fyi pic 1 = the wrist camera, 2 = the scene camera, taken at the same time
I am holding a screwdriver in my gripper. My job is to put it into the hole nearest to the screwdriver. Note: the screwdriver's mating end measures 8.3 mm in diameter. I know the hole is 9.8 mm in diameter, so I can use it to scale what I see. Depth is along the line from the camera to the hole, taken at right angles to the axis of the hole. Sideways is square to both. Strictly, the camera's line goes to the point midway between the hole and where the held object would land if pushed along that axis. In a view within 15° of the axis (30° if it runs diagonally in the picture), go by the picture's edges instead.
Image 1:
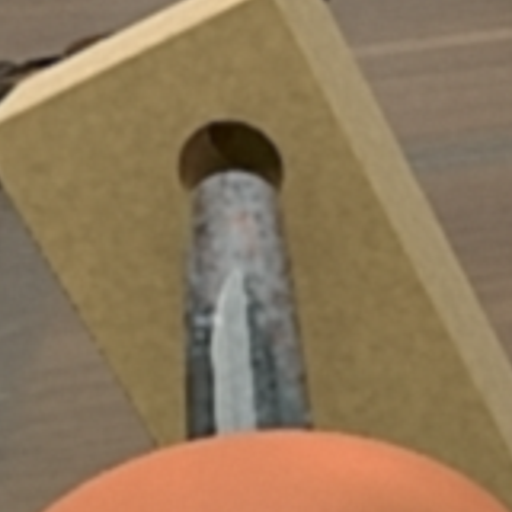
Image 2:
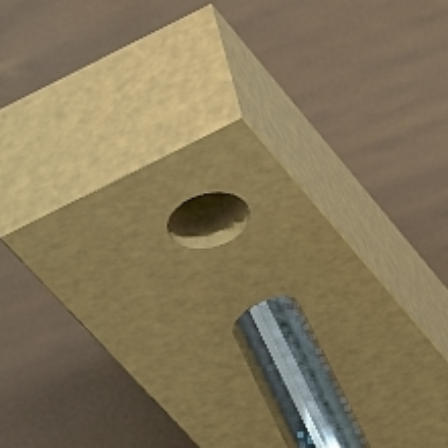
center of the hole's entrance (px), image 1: x=230, y=171
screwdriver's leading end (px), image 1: x=233, y=216
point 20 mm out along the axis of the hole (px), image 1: x=189, y=253
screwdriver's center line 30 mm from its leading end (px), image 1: x=251, y=441
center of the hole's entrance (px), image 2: x=208, y=220
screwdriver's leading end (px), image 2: x=265, y=317
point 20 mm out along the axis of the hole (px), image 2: x=243, y=353
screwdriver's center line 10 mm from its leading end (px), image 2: x=300, y=388
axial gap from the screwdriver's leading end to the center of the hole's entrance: 17.2 mm
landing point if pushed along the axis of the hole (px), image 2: x=235, y=203
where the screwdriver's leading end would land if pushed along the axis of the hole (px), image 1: x=264, y=149
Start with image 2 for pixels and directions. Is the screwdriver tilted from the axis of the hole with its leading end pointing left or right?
left
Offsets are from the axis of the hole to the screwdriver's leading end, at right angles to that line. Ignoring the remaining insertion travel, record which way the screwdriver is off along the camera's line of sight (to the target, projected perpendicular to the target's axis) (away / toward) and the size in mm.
Toward, 1.7 mm
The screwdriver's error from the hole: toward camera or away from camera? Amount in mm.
Toward camera, 1.7 mm.
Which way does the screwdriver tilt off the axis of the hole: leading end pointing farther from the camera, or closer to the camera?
closer
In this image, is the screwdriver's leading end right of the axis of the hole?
yes
